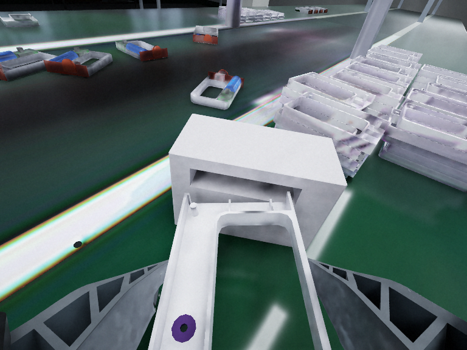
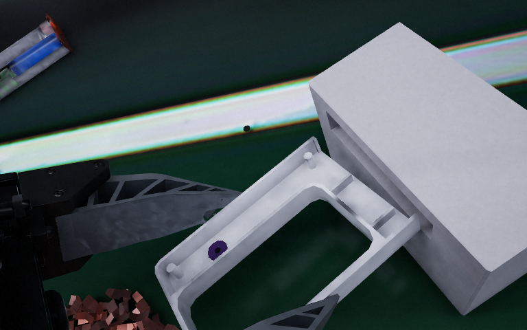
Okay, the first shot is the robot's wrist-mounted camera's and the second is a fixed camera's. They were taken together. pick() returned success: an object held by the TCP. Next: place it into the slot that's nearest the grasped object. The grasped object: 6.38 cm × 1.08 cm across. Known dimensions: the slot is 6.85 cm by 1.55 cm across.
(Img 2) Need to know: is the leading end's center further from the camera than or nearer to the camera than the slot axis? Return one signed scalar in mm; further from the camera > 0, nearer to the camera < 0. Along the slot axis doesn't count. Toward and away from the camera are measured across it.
6.0
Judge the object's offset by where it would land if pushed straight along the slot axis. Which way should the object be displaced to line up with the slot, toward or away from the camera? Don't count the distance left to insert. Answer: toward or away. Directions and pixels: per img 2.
toward
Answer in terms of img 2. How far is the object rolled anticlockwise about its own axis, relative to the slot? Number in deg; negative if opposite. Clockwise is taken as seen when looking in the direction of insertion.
8
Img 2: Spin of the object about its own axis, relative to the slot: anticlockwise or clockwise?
anticlockwise
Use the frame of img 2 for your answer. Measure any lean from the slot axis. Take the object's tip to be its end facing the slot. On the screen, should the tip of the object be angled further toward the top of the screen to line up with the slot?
No
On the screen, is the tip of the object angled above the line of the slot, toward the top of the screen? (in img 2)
Yes
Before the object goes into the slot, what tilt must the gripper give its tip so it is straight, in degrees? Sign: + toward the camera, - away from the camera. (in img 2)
+5°
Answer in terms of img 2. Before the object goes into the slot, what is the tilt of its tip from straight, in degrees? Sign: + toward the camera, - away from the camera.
-5°
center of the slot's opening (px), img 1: (243, 187)
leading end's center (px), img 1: (237, 198)
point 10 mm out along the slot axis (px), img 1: (241, 199)
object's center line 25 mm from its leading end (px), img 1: (237, 231)
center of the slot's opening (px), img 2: (374, 170)
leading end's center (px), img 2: (361, 177)
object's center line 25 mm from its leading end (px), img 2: (317, 214)
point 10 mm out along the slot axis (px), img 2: (354, 183)
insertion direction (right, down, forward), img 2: [0.84, -0.55, 0.03]
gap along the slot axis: 5.0 mm
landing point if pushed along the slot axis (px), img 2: (370, 171)
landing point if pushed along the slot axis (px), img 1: (238, 192)
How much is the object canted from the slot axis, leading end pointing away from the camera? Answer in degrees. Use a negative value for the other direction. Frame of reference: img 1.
1
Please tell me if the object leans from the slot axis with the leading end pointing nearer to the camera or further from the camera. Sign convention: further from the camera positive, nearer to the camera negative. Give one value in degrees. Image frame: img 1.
1
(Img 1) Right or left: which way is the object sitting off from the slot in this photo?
left
